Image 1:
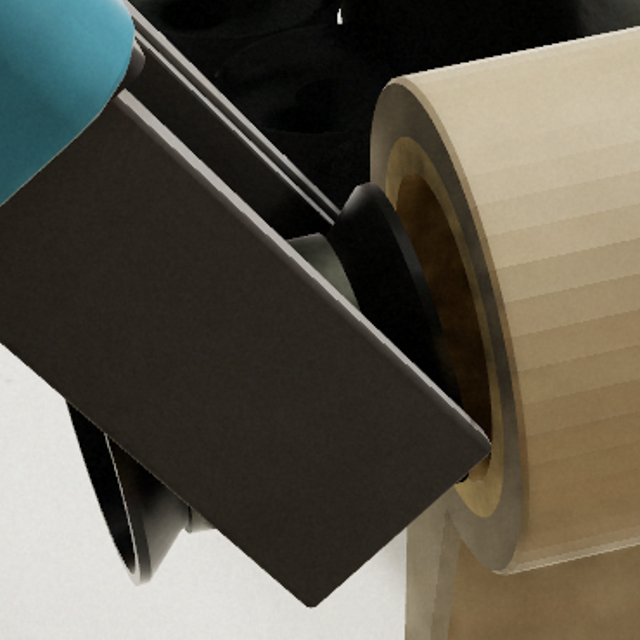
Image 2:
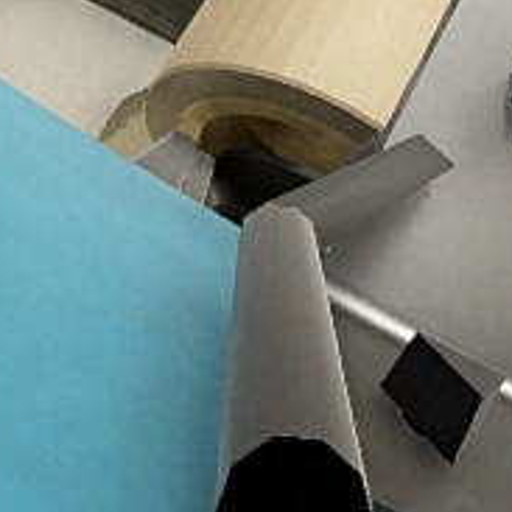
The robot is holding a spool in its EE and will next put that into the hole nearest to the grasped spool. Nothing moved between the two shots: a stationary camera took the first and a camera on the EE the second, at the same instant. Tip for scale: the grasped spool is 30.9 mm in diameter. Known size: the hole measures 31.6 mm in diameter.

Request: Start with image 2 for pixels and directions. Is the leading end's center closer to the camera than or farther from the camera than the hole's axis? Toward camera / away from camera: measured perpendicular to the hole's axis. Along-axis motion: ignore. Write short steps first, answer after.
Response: Image 2: leading end at (309,212), hole at (297,186)
Image 1: leading end at (415,331), hole at (442,326)
Let g be the gap along the axis, d the offset away from image 2's camera, and s the offset to the right in image 2
s ≈ 3.2 mm
In image 2 it looks 2.5 mm out along the axis: 0.9 g + 0.43 d - 0.01 s = 2.5
In image 1 it looks -0.1 mm across the axis (down is positive): 0.91 d + 0.4 s = -0.1
Solving: g = 3.5 mm, d = -1.5 mm
=> Closer

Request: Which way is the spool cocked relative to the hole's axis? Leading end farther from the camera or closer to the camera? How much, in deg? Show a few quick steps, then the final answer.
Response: If it were straight, the spool would be seen about 65° from end-on
It's seen about 71° from end-on
Its rear end leans 71 - 65 = 6° farther from the camera, so its leading end points closer to the camera
=> 6 deg closer

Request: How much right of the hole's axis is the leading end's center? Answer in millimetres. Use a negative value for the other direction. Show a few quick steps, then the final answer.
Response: Leading end at (309,212), hole at (297,186)
Gap along the axis ≈ 3.6 mm
Pushed straight in, it lands at (320,192)
Its miss has a component of 22.9 px right
Scale that way ≈ 7.08 px/mm
Offset = 22.9 / 7.08 = 3.2 mm
=> +3.2
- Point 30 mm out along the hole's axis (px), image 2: (202,367)
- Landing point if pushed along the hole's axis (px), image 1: (450,324)
